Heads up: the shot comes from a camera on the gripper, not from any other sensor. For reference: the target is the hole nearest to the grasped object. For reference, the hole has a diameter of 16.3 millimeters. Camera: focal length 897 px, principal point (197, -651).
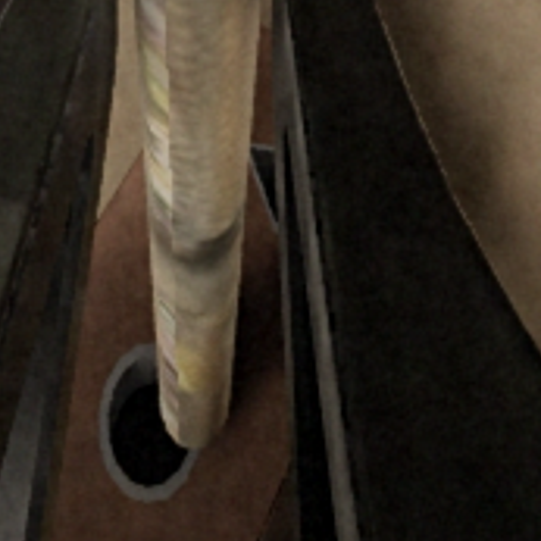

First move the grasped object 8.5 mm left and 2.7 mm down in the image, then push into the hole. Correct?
Yes. It's already straight, so go ahead.
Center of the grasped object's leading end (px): (194, 395)
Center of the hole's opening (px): (150, 418)
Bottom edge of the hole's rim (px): (148, 488)
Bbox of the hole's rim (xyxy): [107, 355, 193, 486]
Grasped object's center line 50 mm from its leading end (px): (196, 314)
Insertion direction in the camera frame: [-0.01, 0.85, 0.52]
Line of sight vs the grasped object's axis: 10°
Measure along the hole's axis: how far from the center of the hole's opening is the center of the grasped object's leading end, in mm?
Hard to tell from nearly end-on: roughly 0 to 6 mm. A side view would help.
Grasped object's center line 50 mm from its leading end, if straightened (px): (198, 320)
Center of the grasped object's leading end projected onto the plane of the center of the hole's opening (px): (194, 397)
